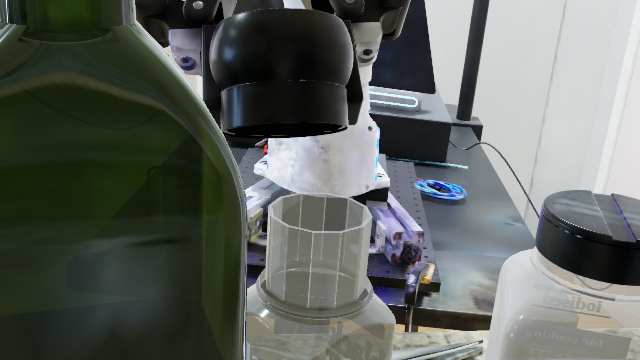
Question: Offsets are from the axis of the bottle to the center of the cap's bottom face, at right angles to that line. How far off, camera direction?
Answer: 4.9 mm too close to the camera.
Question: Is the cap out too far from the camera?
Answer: No
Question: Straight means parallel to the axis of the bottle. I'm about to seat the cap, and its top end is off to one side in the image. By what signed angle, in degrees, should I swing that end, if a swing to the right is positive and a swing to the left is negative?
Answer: 6.2°
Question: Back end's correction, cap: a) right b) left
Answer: a
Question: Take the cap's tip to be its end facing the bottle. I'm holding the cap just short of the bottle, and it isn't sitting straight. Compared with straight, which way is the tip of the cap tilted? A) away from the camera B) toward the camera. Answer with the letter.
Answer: B
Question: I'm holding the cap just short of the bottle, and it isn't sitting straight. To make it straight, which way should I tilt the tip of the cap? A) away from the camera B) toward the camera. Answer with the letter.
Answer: A
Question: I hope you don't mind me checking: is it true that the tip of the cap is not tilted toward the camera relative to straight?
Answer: No
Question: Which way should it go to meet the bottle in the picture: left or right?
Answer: Right
